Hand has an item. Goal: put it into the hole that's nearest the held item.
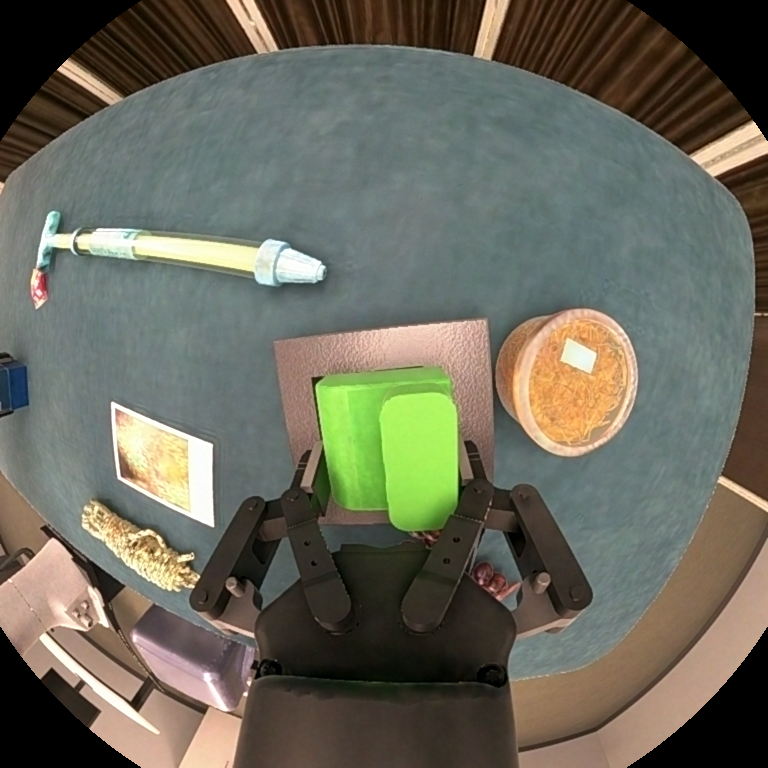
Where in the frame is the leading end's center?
x=388, y=425
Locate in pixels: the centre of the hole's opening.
x=372, y=426
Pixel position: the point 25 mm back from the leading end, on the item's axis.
x=385, y=442
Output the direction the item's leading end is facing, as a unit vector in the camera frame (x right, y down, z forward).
[0.06, -0.19, 0.98]
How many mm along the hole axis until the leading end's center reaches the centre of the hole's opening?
5.1 mm
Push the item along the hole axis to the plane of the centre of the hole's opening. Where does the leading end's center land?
x=388, y=423
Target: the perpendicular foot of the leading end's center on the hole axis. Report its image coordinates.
x=371, y=429
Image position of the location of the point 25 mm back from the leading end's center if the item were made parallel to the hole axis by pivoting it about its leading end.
x=385, y=440
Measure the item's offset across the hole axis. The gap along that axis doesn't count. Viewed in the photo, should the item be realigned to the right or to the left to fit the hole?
Left
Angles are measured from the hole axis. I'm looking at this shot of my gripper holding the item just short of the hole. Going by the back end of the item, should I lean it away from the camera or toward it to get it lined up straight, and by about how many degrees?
Toward the camera, 1.7°
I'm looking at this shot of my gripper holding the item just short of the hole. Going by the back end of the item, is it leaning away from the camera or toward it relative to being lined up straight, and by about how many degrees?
Away from the camera, 1.7°
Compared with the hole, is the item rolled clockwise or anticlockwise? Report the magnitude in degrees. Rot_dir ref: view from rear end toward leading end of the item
1.2 deg clockwise
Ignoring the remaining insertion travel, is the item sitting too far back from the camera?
No.
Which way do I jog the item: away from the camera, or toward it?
away
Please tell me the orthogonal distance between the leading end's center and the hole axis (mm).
9.7
